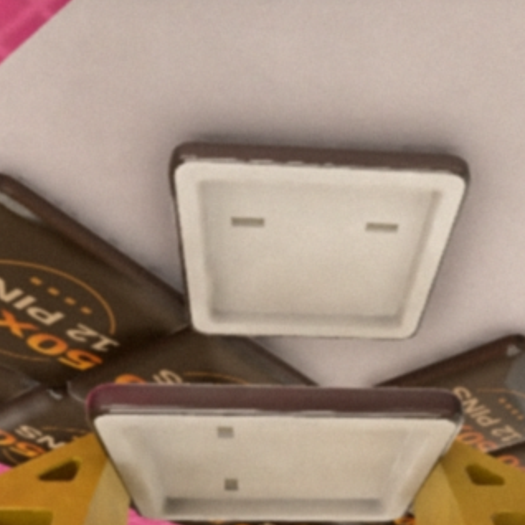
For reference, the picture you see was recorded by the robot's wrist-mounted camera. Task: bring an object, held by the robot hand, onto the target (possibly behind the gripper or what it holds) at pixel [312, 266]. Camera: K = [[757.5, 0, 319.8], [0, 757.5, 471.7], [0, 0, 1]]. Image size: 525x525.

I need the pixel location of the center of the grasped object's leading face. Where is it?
[275, 442]
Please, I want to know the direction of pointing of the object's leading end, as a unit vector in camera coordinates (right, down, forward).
[-0.02, -0.94, 0.34]
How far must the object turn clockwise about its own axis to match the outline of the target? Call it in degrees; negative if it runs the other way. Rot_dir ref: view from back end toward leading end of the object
0.8
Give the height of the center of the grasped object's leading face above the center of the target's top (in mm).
40.0 mm
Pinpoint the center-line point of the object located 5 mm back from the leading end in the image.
[275, 471]
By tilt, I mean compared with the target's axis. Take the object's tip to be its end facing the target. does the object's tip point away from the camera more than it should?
no
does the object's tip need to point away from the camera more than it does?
yes
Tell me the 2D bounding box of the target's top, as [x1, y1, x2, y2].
[164, 155, 480, 343]
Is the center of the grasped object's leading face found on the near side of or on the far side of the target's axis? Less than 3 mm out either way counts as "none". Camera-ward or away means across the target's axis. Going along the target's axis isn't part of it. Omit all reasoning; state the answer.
near side
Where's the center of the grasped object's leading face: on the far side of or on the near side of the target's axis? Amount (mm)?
near side, 6.0 mm
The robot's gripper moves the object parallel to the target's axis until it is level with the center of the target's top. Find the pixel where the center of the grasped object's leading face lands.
[275, 244]
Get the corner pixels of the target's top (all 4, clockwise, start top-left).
[164, 155], [480, 171], [417, 343], [187, 336]
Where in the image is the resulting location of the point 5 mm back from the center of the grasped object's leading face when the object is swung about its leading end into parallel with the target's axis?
[275, 470]
